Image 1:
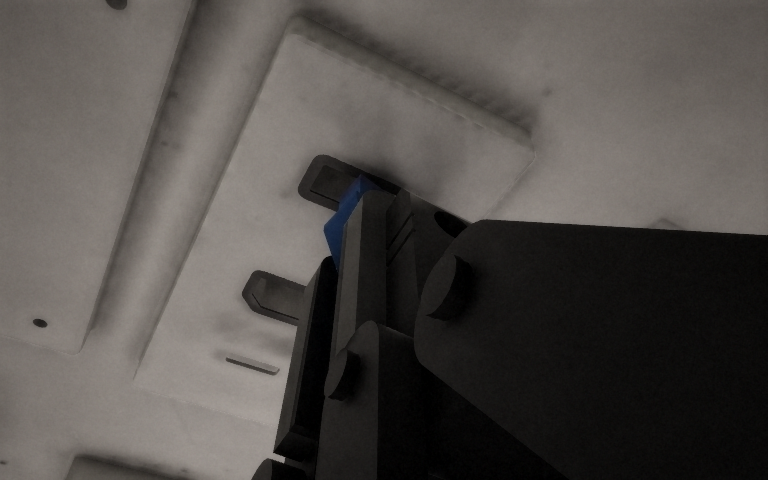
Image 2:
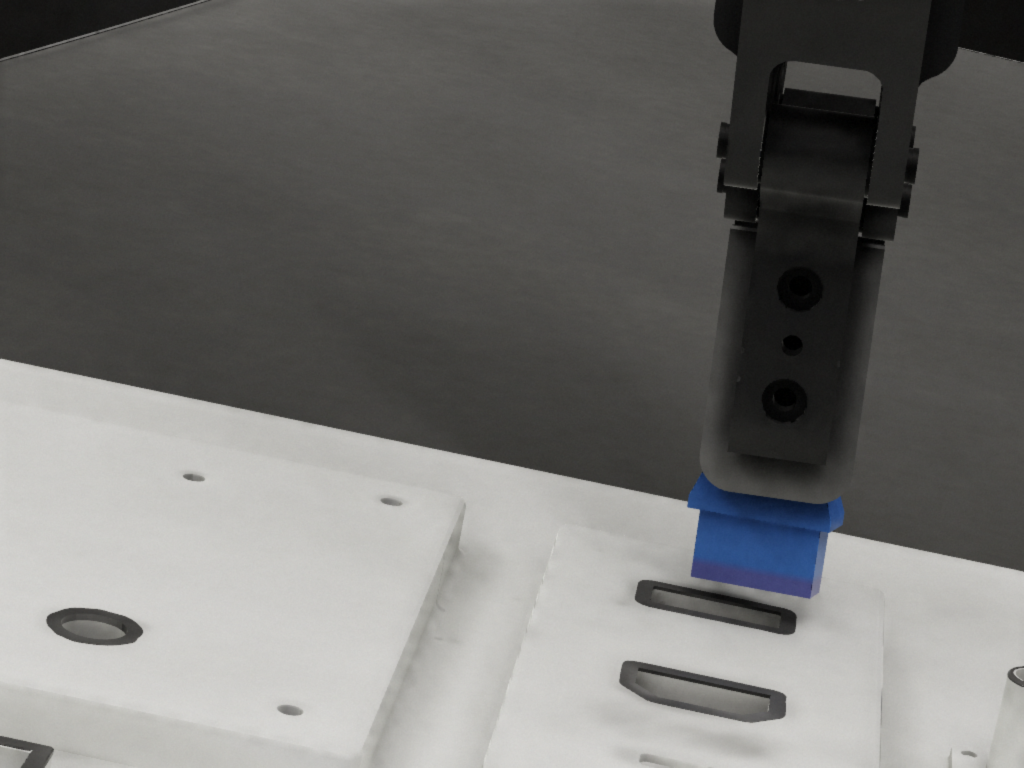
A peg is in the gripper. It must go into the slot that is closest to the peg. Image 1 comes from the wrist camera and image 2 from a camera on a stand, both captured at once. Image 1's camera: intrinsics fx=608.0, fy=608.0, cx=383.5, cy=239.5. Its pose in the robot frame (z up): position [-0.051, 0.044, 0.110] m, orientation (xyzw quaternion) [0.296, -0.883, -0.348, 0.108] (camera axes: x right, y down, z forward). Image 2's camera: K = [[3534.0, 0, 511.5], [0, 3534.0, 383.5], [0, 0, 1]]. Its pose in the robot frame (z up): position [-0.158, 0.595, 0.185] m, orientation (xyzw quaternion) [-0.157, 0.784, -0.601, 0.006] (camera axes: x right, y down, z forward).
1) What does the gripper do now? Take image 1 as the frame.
Swing the peg's tail end 9° to the far side, pivoting on its leading end. Turn it 11° counterclockwise, as seen from its tail end. Shift the peg 5.3 mm left. Then guide it straight in.
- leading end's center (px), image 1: (386,211)
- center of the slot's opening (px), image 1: (360,196)
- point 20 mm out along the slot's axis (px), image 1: (355,268)
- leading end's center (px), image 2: (754,584)
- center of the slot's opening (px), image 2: (716,606)
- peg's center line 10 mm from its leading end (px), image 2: (764,518)
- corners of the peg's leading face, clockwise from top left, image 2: (690,576), (700,570), (819,592), (810,599)
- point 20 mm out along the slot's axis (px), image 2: (743,479)
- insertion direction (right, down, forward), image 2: [-0.18, 0.94, 0.28]
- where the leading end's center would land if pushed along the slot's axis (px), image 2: (749,609)
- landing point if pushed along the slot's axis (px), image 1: (387,198)

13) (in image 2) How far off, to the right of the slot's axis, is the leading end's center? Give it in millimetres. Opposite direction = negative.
4.9

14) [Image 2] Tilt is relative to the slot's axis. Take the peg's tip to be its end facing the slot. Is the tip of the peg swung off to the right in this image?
Yes.

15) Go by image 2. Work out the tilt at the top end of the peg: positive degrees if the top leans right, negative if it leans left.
-4°
